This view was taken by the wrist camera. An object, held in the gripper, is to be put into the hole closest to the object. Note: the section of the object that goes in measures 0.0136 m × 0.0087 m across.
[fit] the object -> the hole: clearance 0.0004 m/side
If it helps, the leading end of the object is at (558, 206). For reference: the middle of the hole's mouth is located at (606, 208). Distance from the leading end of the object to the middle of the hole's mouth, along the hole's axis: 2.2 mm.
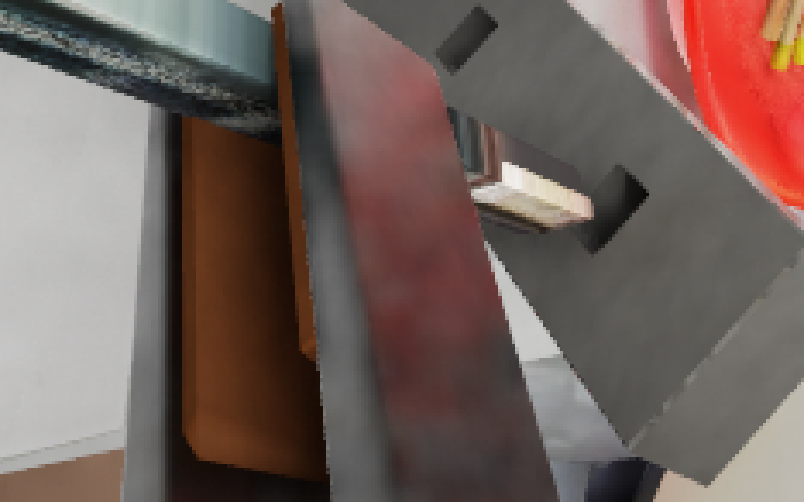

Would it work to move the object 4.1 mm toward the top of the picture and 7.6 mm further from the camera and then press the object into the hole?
No. That move goes the wrong way. Tilt the object's rear end 5.5° toward the top of the picture and 8.9° further from the camera, pivoting on its leading end. Roll it 33.3° anticlockwise, as seen from its rear end. Move the object 4.1 mm toward the top of the picture and 7.6 mm nearer to the camera. Then guide it straight in.

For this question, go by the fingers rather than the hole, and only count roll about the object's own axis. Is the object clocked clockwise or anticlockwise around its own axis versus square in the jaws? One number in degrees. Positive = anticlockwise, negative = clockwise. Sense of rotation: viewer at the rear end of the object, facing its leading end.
-14.5

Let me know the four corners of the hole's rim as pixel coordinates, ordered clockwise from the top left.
(620, 160), (650, 194), (593, 258), (565, 222)

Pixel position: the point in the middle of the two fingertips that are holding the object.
(296, 81)

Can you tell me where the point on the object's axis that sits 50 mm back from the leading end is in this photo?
(382, 133)
